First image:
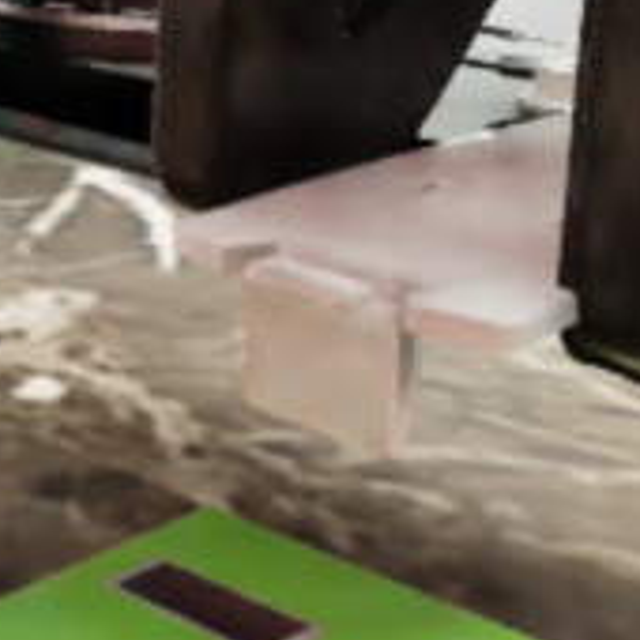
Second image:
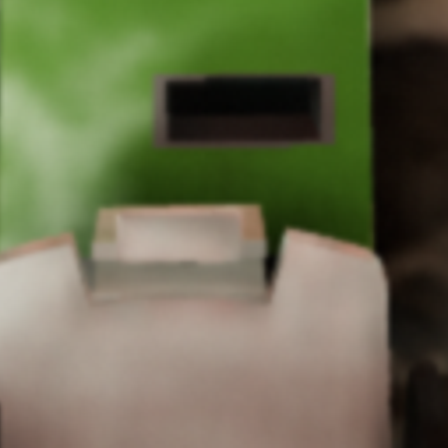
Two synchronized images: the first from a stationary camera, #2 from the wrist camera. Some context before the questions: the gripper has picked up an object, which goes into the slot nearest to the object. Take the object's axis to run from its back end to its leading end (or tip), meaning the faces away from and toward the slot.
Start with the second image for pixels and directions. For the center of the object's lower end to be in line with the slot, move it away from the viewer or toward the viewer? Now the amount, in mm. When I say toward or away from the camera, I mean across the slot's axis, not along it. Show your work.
The second image: leading end at [179, 216], slot at [244, 110]
The first image: leading end at [322, 429], slot at [211, 605]
Let g be the gap along the axis, d the offset away from the second image's camera, and s the offset to the right in the second image
s ≈ -5.5 mm
In the second image it looks 5.4 mm out along the axis: 0.29 g + 0.95 d + 0.08 s = 5.4
In the first image it looks 9.5 mm out along the axis: 0.89 g + 0.37 d + 0.24 s = 9.5
Solving: g = 11.0 mm, d = 2.8 mm
So: 2.8 mm toward
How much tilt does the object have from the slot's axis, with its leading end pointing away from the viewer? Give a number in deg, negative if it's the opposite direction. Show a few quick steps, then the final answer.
Leading end at [179, 216]
10 mm back along its center line: [179, 278]
If it were straight, that would be at [183, 280]
The difference has a component of 2.4 px toward the viewer
At about 17.82 px/mm, that's 2.4 / 17.82 = 0.1 mm
Its back end leans asin(0.1 / 10) = 1° that way, so its leading end points away from the viewer
So: 1
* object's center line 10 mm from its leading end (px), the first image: [331, 260]
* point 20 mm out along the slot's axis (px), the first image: [223, 269]
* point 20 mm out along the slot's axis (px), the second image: [266, 210]
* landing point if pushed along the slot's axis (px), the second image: [176, 160]
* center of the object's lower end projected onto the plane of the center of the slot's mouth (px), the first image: [315, 614]
